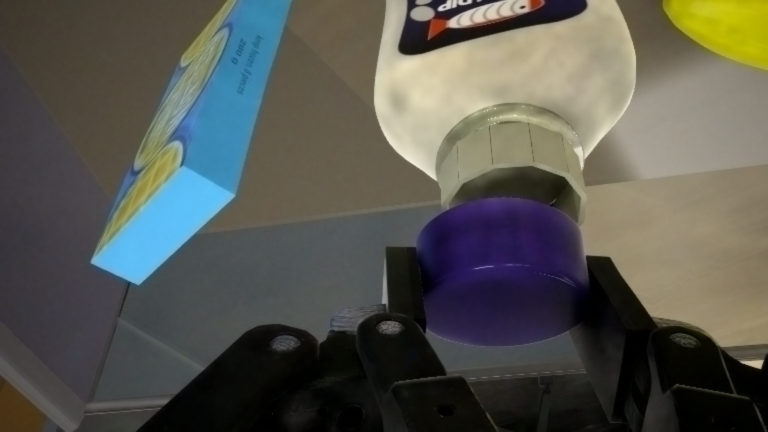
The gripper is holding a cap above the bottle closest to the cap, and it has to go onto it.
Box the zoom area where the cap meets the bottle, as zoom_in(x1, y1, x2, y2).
zoom_in(310, 92, 650, 432)
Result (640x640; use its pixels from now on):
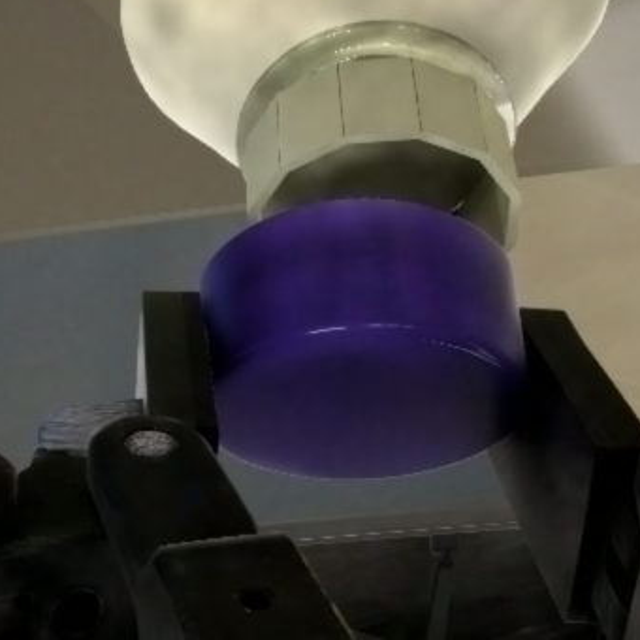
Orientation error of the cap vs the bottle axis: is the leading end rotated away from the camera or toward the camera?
toward
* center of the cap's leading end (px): (350, 290)
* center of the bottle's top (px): (382, 230)
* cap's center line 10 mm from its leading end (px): (355, 359)
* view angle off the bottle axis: 48°
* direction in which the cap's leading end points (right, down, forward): [0.02, -0.83, 0.56]
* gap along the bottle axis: 10.3 mm
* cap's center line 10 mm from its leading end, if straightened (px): (355, 353)
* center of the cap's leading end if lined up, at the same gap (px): (389, 289)
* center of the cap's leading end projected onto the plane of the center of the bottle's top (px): (345, 231)
